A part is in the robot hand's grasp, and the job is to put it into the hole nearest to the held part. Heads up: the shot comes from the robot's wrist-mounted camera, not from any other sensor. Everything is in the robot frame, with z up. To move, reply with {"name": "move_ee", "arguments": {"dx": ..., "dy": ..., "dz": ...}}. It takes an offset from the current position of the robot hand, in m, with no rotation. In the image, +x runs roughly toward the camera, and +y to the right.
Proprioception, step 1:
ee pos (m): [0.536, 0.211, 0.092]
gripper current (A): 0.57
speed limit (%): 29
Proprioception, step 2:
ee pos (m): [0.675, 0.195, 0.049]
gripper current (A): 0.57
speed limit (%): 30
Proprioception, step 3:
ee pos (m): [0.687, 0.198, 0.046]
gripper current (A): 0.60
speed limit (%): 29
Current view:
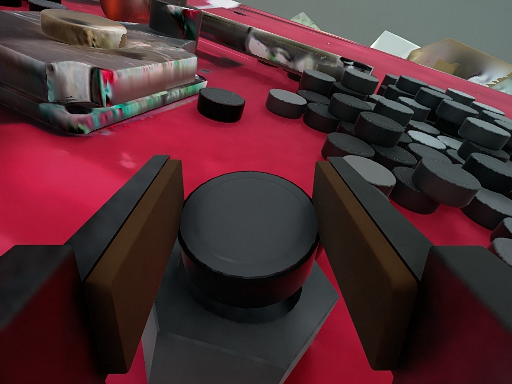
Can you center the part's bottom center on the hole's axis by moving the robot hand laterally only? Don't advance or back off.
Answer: {"name": "move_ee", "arguments": {"dx": 0.000, "dy": 0.000, "dz": 0.000}}

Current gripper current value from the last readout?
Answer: 0.60 A

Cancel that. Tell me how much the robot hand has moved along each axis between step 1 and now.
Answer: [0.151, -0.013, -0.046]
